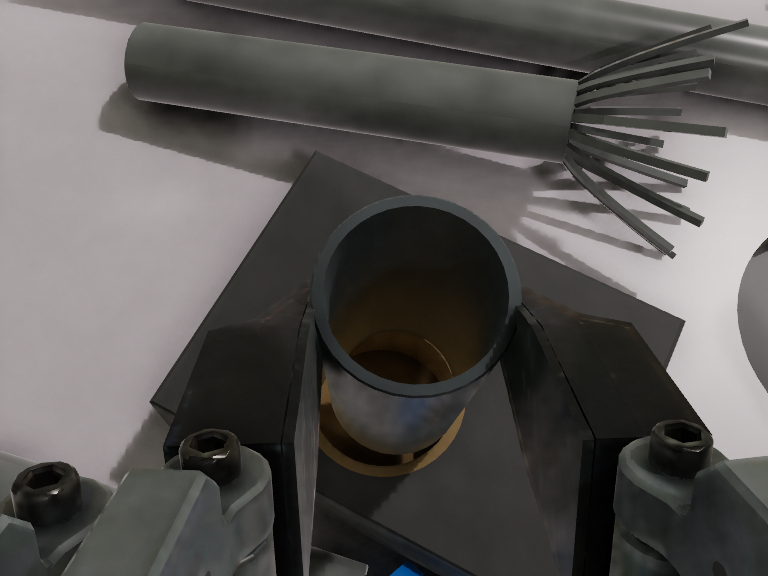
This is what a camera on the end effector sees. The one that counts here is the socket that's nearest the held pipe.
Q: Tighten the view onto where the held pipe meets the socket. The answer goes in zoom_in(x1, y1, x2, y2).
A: zoom_in(90, 40, 560, 510)
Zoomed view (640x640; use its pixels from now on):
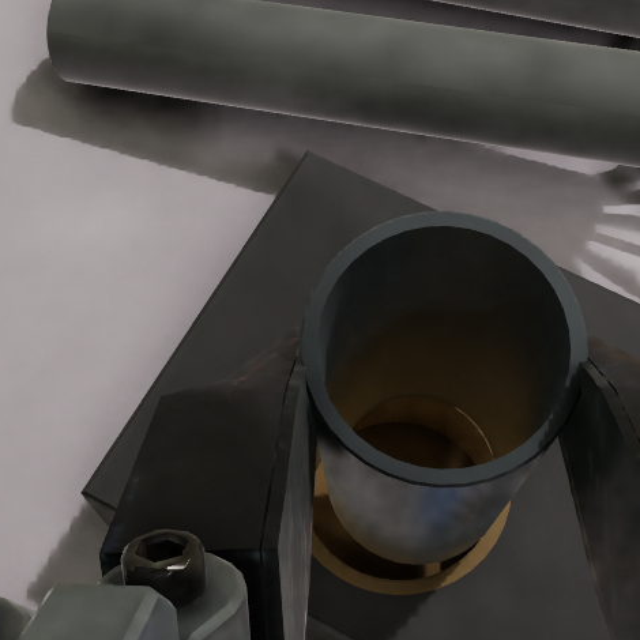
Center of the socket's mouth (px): [399, 482]
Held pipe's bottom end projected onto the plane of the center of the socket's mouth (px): [415, 484]
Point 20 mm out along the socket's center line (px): [402, 443]
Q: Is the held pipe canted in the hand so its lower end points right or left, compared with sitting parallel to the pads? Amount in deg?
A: Left, 1°
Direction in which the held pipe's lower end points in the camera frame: [-0.02, 0.29, 0.96]
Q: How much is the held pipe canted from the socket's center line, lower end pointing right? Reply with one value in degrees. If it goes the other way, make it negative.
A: -1
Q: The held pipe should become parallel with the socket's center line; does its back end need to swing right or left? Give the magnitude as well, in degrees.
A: Left, 1°
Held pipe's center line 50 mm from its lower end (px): [432, 398]
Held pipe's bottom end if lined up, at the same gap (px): [400, 471]
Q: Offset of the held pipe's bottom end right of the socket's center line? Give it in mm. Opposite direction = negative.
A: 2.7
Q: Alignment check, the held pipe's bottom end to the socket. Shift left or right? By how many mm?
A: Left, 2.7 mm
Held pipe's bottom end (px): [416, 473]
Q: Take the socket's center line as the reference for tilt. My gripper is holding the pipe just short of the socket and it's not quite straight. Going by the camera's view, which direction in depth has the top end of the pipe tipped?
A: Toward the camera
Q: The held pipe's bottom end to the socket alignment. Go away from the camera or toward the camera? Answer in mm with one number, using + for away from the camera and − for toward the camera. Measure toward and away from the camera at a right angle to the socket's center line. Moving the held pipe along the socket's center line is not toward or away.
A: 0.1
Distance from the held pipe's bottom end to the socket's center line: 2.7 mm
